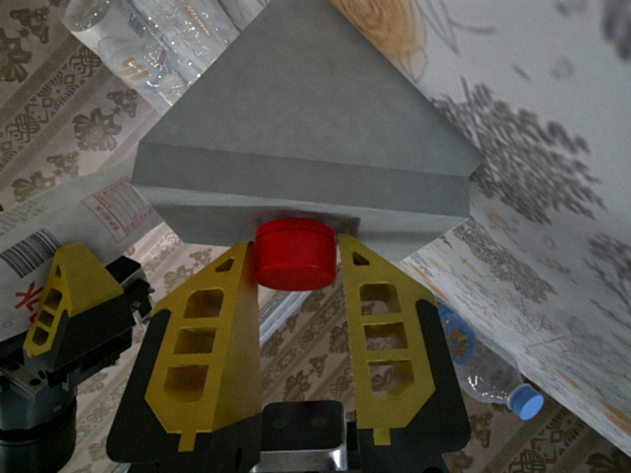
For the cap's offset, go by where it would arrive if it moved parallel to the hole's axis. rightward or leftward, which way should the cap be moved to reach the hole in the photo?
rightward
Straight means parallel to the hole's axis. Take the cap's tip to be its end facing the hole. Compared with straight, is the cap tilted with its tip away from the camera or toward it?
It's tilted with its tip away from the camera.
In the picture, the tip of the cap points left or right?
left
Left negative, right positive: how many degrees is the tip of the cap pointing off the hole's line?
-2.8°
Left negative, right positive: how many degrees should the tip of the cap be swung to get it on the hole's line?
2.8°
